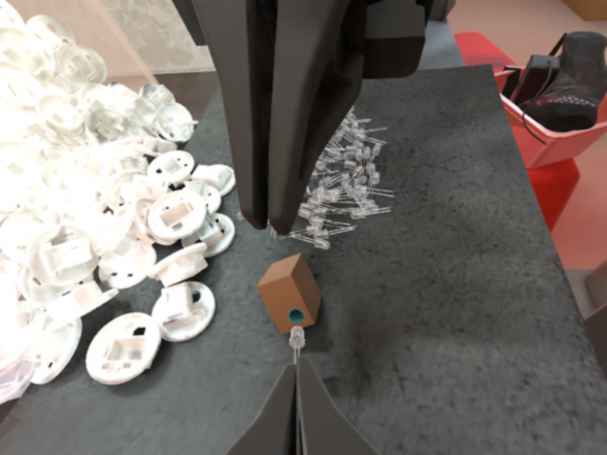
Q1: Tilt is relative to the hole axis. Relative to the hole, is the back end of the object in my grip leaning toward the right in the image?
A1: Yes
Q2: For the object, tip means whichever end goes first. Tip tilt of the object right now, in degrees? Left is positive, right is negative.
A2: +9°
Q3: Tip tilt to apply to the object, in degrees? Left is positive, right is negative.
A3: -9°
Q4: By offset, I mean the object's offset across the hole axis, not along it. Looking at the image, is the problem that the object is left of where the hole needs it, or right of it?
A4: It's right of it.
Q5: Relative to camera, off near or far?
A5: Near
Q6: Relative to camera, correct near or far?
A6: Far
